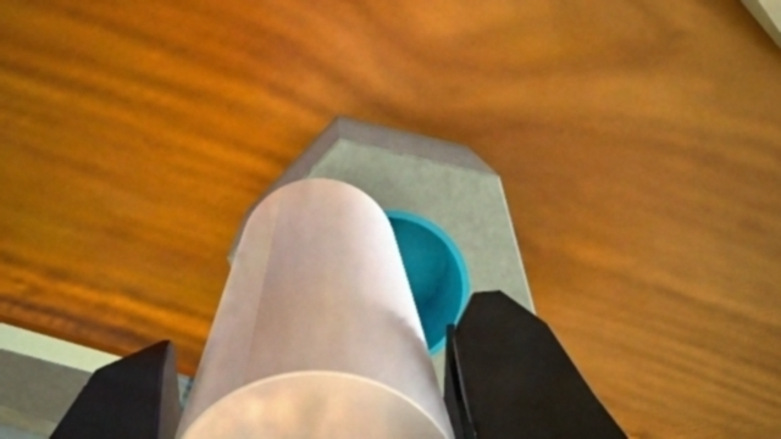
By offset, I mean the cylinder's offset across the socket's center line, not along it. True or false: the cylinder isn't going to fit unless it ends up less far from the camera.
False

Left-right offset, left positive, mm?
13.0 mm

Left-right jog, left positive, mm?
-13.0 mm
